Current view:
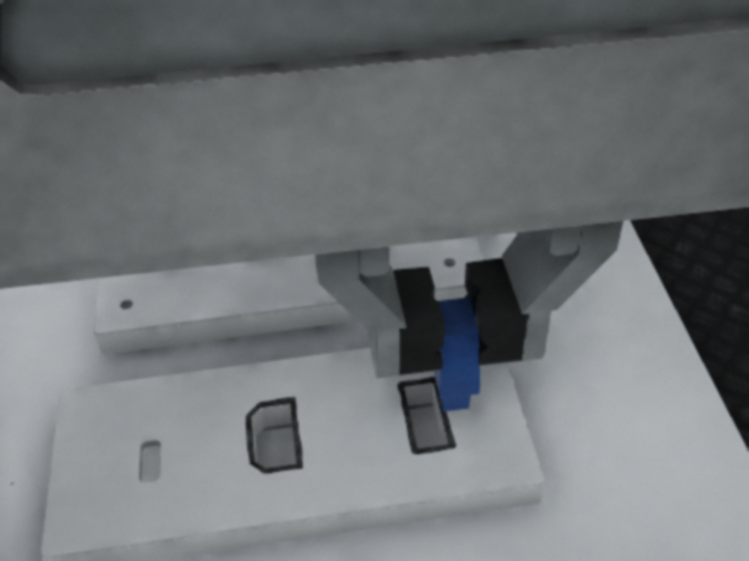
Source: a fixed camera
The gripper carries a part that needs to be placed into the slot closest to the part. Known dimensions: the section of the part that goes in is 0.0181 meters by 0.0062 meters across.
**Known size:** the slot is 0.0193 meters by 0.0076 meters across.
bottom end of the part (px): (448, 377)
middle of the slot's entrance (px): (425, 414)
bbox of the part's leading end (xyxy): [429, 344, 469, 412]
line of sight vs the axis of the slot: 37°
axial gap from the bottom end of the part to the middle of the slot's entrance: 8.9 mm
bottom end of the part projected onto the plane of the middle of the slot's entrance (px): (448, 400)
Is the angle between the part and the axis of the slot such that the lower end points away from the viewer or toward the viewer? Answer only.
away
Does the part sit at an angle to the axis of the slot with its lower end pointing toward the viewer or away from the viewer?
away
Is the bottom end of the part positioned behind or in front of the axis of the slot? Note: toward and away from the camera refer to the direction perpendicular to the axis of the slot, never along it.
behind
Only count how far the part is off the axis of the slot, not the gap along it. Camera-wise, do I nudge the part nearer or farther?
nearer
